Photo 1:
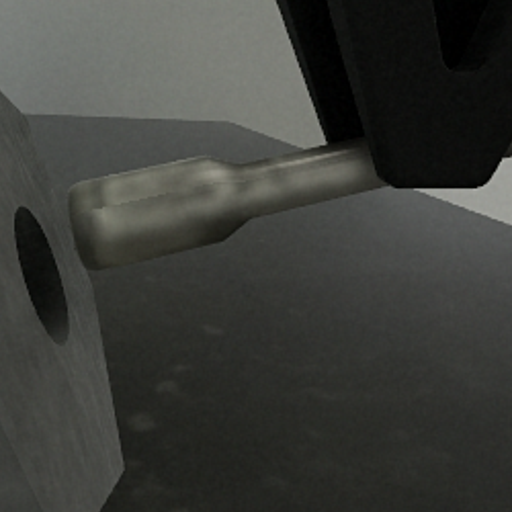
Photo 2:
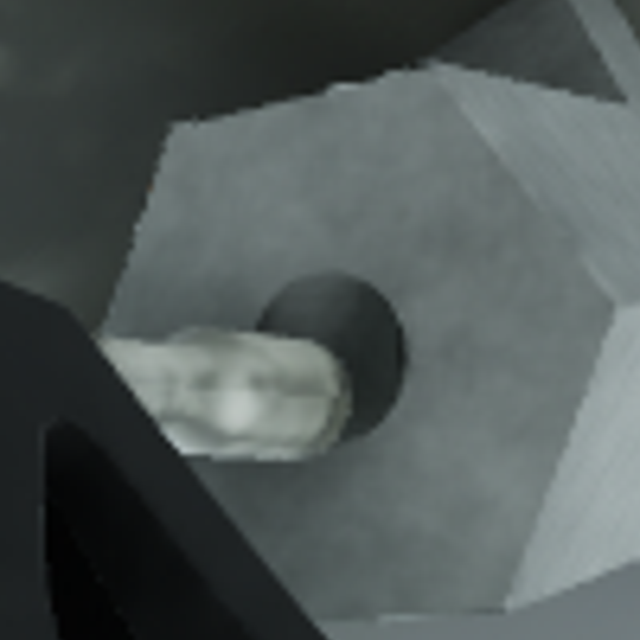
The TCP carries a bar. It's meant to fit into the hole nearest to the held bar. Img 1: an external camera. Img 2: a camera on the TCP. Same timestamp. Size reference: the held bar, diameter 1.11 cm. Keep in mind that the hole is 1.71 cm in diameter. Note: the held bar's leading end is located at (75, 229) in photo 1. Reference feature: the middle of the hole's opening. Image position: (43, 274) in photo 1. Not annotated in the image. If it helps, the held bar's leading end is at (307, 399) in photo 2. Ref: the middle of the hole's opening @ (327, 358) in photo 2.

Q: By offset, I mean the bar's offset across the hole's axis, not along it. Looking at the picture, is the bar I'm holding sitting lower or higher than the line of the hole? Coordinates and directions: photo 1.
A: higher
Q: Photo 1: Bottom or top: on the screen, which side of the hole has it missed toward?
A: top
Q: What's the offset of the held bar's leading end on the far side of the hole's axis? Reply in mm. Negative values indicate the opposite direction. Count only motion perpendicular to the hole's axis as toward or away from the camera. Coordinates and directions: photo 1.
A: 0
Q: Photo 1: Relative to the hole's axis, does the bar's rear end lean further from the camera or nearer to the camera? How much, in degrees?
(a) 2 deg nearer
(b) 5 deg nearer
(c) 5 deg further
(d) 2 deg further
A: d
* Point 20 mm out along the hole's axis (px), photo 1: (204, 218)
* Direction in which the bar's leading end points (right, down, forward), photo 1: [-0.96, 0.20, -0.20]
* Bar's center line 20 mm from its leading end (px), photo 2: (173, 388)
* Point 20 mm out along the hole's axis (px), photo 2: (210, 364)
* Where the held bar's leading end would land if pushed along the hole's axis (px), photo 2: (333, 396)
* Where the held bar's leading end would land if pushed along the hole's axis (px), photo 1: (34, 243)
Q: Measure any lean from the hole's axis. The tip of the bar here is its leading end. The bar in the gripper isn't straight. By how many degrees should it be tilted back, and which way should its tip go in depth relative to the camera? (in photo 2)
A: 3°, tip away from the camera
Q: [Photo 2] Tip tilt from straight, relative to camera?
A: 3° toward the camera.
